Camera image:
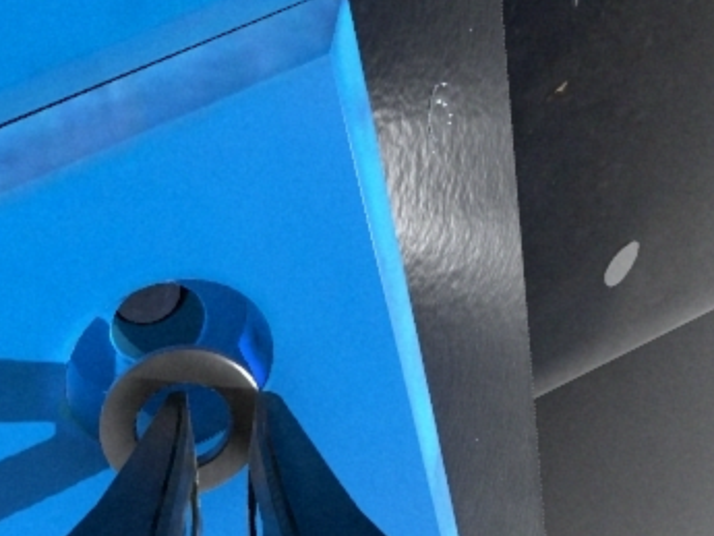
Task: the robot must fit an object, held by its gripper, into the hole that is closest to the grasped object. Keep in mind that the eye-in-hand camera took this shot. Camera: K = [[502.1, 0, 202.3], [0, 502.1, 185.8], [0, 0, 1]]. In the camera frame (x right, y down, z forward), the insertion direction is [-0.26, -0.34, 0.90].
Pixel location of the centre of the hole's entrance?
[174, 372]

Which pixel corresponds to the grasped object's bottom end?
[182, 417]

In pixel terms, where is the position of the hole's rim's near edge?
[148, 286]

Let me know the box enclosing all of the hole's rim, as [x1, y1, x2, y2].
[66, 280, 272, 454]

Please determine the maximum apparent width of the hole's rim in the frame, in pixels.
213

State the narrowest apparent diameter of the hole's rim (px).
163

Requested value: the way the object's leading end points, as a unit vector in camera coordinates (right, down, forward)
[-0.11, -0.20, 0.97]

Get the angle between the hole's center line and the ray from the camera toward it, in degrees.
42.1

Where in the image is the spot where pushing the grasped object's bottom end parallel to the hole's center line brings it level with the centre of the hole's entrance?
[176, 396]

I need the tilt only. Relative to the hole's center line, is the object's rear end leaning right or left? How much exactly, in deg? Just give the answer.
6.3° left

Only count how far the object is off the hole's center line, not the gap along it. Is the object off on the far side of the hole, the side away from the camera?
Yes

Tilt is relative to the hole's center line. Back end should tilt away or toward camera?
away
